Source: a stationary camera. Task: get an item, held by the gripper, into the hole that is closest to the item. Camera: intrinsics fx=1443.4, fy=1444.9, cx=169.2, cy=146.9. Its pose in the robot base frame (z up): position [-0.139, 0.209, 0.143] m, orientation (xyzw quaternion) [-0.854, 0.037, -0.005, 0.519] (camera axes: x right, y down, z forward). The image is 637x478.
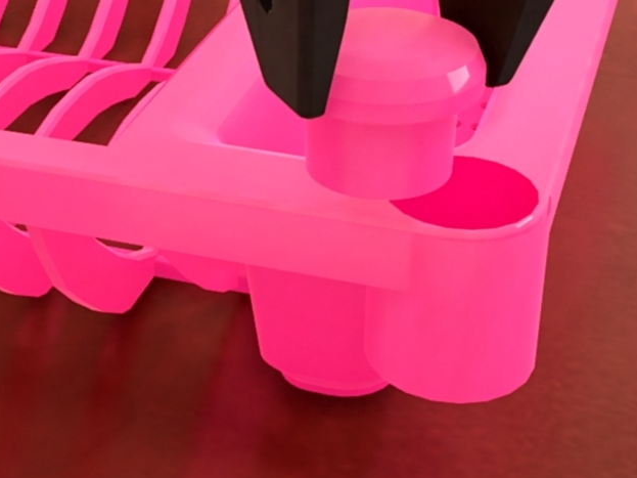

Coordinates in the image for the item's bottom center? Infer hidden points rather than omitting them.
(378, 165)
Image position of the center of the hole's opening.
(460, 192)
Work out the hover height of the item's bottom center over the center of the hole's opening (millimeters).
9
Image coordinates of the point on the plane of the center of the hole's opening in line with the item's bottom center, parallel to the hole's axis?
(375, 216)
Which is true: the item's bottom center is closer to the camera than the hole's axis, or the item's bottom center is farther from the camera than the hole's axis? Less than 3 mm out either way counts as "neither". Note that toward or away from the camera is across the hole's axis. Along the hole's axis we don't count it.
closer
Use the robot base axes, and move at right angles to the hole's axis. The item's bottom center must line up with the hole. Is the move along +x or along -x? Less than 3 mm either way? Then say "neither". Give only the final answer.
+x
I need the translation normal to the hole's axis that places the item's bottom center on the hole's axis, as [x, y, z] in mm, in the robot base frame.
[14.7, 6.0, 0.0]
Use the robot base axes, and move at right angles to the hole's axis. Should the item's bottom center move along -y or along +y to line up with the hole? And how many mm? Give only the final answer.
6 mm +y
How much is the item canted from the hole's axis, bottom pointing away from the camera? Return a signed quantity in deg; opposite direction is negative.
-0.8
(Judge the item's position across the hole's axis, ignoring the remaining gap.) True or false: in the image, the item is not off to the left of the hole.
False
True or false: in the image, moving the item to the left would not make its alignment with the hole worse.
False
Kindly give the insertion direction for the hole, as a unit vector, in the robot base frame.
[0.00, 0.00, -1.00]
